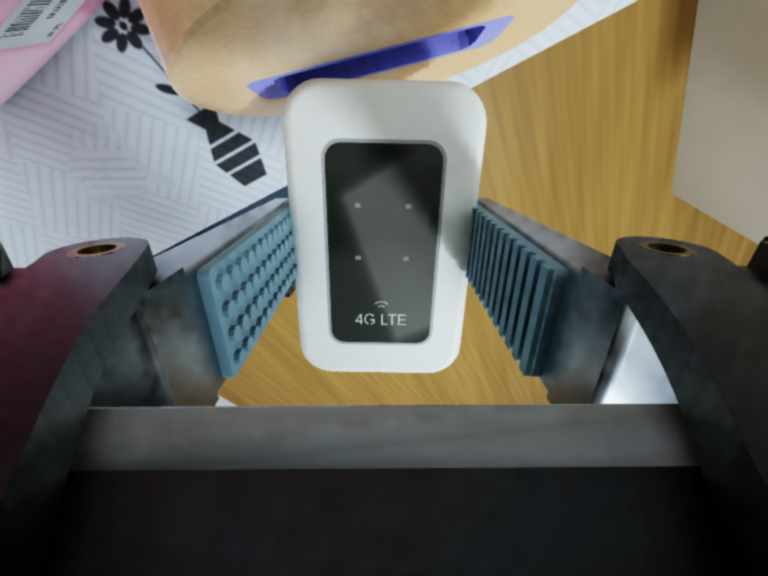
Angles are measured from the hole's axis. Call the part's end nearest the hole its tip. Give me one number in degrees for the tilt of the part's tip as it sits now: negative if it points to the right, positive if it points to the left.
-14°

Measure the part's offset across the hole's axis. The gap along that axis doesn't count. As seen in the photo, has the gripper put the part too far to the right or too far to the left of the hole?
It has put it too far to the right.

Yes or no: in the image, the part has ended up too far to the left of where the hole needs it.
No

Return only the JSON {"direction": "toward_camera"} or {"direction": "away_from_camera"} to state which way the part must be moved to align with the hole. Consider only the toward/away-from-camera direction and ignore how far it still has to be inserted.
{"direction": "away_from_camera"}
